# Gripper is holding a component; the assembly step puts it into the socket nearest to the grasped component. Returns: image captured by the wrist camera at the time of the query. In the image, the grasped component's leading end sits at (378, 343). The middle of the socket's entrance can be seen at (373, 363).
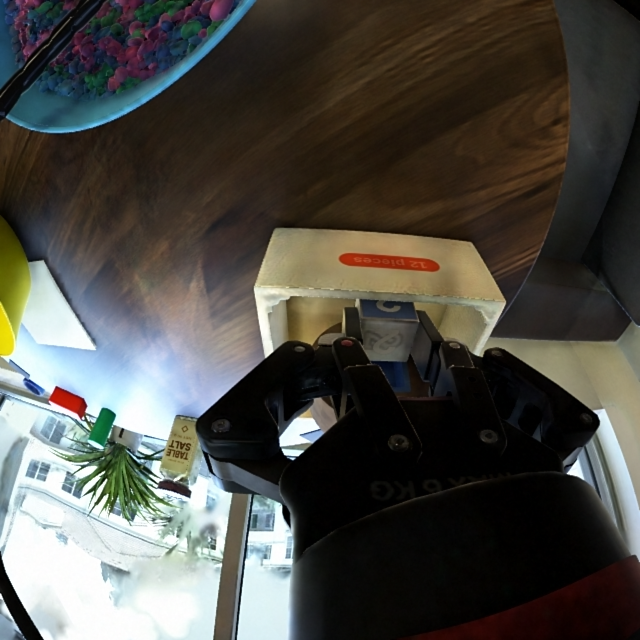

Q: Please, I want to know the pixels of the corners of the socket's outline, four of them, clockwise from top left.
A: (344, 340), (398, 342), (405, 387), (344, 386)
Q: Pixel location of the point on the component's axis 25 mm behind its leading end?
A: (385, 308)
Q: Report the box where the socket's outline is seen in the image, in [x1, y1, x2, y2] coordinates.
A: [344, 340, 405, 387]
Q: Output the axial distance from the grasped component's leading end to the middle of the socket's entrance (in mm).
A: 2.7 mm
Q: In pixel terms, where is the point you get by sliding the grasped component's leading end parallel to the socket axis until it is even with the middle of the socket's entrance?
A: (378, 346)
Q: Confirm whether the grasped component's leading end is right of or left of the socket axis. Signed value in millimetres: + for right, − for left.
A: 0.3
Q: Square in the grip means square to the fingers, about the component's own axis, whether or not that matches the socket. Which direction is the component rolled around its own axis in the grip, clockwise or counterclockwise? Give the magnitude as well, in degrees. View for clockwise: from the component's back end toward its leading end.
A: Clockwise, 1°
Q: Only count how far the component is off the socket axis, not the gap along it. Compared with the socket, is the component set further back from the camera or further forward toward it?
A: Further back
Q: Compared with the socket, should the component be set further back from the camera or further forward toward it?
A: Further forward
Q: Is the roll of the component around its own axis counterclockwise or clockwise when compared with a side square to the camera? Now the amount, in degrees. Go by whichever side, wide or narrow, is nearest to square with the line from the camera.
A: Counterclockwise, 14°
